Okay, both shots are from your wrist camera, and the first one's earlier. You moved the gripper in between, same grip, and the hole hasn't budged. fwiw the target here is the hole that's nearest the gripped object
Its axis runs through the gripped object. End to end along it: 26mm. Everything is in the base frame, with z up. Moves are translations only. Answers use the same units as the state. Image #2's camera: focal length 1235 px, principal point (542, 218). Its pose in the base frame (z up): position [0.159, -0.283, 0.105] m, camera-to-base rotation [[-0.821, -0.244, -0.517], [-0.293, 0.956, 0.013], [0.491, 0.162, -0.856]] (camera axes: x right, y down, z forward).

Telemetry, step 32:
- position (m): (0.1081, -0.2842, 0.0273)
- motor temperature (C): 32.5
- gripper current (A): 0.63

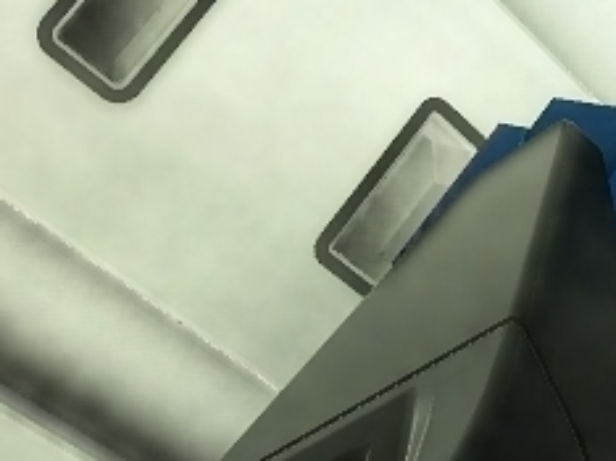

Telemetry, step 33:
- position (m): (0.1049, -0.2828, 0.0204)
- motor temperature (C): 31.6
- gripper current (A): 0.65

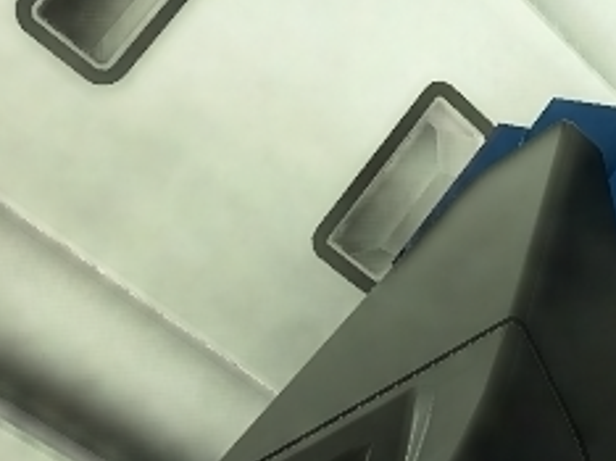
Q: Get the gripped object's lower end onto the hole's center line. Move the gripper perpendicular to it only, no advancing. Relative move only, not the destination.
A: (-0.0024, 0.0002, 0.0000)
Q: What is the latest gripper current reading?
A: 0.65 A
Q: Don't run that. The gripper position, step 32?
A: (0.1081, -0.2842, 0.0273)
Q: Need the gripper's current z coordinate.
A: 0.0204 m
